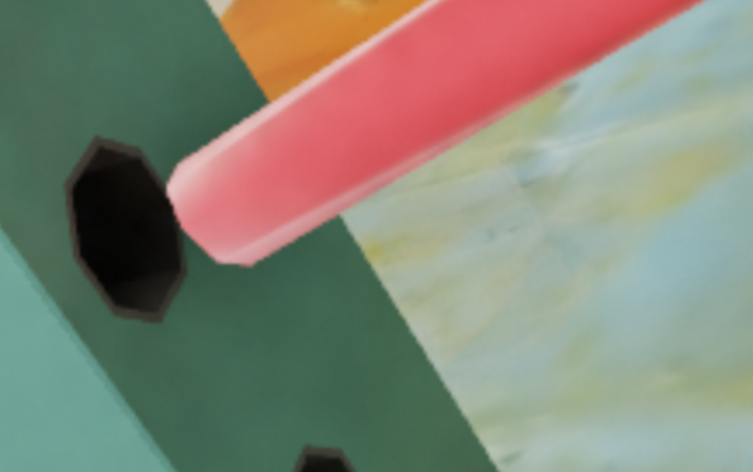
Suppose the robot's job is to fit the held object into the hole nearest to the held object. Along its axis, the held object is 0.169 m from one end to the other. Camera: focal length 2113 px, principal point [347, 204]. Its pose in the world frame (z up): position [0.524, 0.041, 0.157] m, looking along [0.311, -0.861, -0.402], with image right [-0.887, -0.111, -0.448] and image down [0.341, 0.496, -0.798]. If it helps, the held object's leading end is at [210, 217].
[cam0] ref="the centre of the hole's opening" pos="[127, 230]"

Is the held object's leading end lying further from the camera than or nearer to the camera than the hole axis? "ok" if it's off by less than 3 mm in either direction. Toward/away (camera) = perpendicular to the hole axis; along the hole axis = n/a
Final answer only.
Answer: ok

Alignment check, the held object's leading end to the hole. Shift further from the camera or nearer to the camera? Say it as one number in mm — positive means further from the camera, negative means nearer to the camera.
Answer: 1

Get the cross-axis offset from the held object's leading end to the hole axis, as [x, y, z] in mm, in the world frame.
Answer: [-0.3, -1.5, 0.0]

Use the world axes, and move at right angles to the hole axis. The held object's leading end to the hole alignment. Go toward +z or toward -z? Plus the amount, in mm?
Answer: 0 mm

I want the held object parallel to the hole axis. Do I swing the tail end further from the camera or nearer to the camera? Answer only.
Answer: further

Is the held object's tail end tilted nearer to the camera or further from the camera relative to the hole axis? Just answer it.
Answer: nearer

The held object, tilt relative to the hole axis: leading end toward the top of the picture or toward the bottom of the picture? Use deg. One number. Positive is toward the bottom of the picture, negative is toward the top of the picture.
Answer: 14

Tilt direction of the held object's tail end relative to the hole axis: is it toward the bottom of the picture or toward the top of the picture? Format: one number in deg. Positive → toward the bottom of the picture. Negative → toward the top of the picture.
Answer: -14
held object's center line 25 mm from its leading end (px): [436, 66]
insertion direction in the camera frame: [-0.84, 0.22, 0.50]
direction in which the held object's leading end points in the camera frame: [-0.68, 0.43, 0.59]
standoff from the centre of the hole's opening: 9 mm
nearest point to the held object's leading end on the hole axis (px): [217, 206]
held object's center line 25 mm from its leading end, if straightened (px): [489, 141]
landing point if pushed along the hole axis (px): [120, 241]
